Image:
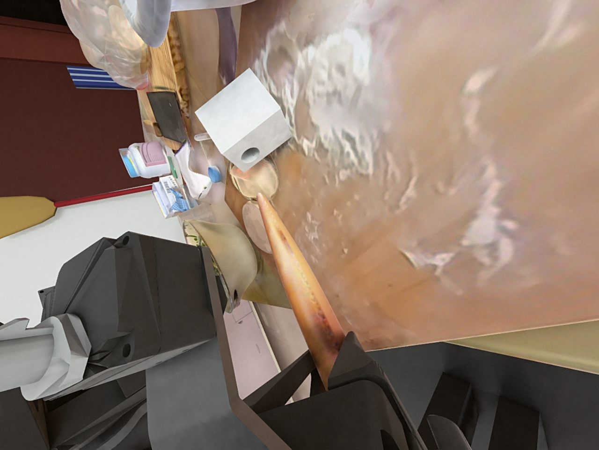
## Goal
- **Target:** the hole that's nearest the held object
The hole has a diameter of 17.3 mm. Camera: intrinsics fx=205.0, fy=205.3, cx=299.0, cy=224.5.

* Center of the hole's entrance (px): x=250, y=155
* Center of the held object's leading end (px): x=259, y=193
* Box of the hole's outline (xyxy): [241, 147, 259, 163]
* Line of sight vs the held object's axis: 65°
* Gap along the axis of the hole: 34.4 mm
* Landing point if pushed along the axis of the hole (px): x=238, y=162
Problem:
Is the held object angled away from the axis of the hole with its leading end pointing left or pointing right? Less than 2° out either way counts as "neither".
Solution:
Right
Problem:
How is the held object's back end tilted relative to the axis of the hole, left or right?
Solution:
Left
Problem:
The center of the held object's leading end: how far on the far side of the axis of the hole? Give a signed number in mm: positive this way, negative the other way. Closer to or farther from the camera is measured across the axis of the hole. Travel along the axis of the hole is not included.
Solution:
-1.6
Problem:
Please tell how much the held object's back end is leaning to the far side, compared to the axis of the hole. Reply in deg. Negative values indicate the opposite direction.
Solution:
+1
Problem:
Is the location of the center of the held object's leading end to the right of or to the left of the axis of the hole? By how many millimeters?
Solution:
11.7 mm left
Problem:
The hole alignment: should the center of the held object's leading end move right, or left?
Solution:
Right
